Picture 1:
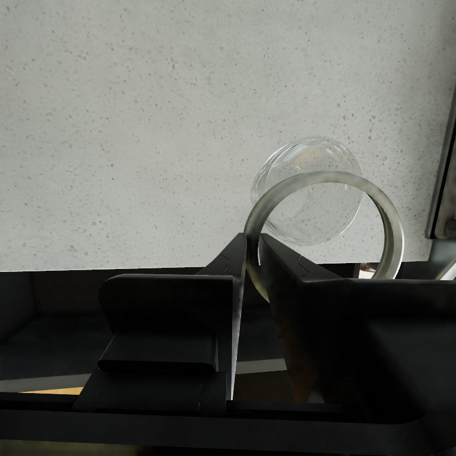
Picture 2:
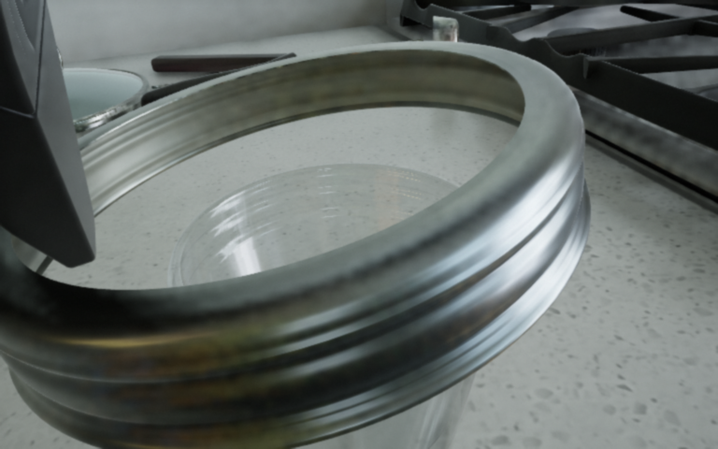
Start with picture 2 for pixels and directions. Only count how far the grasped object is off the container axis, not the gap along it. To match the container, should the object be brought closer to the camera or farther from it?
Farther
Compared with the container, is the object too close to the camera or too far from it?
Too close
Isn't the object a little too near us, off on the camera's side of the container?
Yes
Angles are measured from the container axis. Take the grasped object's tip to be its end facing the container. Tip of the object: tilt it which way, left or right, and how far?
9° to the left
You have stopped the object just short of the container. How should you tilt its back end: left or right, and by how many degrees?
Right, 9°
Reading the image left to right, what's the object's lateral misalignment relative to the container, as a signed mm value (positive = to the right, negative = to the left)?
-7.5 mm
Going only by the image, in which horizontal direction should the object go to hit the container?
Rightward
